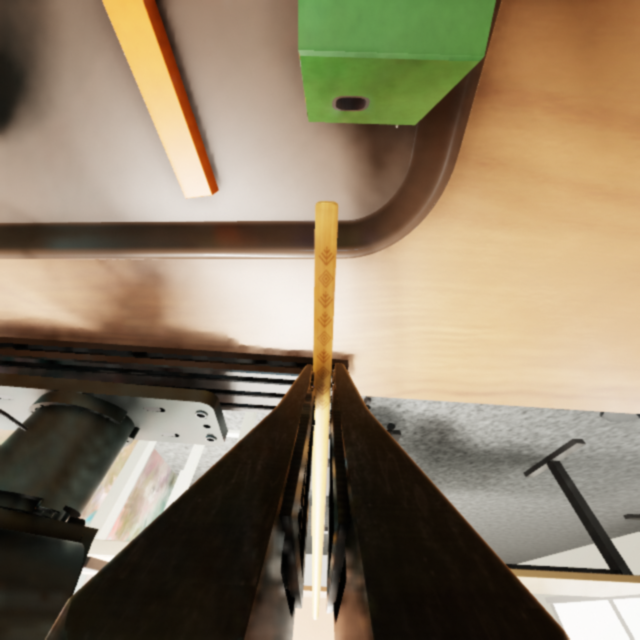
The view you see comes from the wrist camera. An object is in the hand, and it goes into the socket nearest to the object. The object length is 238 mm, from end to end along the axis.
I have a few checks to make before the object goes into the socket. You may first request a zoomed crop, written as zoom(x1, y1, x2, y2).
zoom(190, 40, 430, 280)
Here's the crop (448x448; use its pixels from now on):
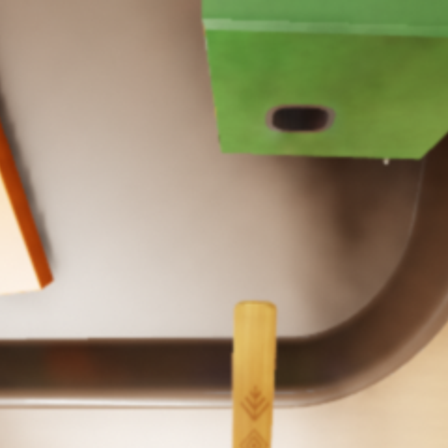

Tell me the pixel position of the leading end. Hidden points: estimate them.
(255, 302)

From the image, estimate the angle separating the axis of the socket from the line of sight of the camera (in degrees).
71.5

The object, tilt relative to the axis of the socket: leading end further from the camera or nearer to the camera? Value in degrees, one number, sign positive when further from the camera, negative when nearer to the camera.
1.3

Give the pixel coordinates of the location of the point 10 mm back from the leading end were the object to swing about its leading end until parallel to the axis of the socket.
(253, 368)

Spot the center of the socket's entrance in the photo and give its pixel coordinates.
(299, 119)

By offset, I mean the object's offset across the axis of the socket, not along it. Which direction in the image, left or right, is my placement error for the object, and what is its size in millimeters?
Left, 5.3 mm

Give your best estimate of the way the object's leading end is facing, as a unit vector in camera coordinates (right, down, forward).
[0.02, -0.93, -0.36]

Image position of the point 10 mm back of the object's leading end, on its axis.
(253, 368)

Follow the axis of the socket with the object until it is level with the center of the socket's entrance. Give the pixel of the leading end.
(261, 120)

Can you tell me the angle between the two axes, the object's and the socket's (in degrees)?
1.4
